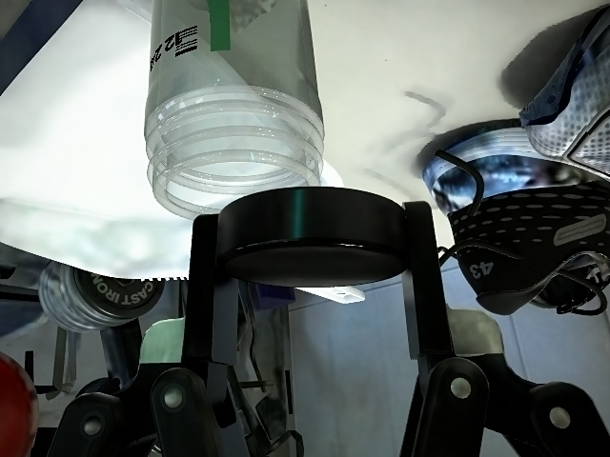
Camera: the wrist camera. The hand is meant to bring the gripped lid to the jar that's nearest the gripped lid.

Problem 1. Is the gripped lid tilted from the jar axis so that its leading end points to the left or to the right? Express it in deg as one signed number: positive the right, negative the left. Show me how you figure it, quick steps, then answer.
Leading end at (312, 223)
10 mm back along its center line: (312, 259)
If it were straight, that would be at (315, 258)
The difference has a component of 3.1 px to the left
At about 3.81 px/mm, that's 3.1 / 3.81 = 0.8 mm
Its tail end leans asin(0.8 / 10) = 5° that way, so its leading end points to the right
Answer: 5
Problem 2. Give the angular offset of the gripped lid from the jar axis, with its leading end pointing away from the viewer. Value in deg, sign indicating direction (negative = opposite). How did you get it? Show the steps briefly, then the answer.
If it were straight, the gripped lid would be seen about 70° from end-on
It's seen about 71° from end-on
Its tail end leans 71 - 70 = 1° away from the viewer, so its leading end points toward the viewer
Answer: -1
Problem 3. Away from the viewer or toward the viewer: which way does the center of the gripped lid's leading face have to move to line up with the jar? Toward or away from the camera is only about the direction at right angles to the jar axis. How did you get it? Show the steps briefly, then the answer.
Leading end at (312, 223), jar at (239, 197)
Gap along the axis ≈ 6.6 mm
Pushed straight on, it lands at (310, 200)
Its miss has a component of 7.4 px away from the viewer
Scale that way ≈ 1.51 px/mm
Offset = 7.4 / 1.51 = 4.9 mm
Answer: Toward
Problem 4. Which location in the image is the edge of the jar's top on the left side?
(154, 202)
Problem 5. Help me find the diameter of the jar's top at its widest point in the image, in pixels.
168
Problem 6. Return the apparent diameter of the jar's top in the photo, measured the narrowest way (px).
70
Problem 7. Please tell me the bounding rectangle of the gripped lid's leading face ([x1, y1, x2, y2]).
[218, 185, 407, 248]
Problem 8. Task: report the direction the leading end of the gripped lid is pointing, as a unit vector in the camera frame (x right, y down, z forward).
[0.00, -0.95, 0.32]
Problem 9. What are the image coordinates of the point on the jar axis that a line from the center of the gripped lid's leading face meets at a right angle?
(239, 221)
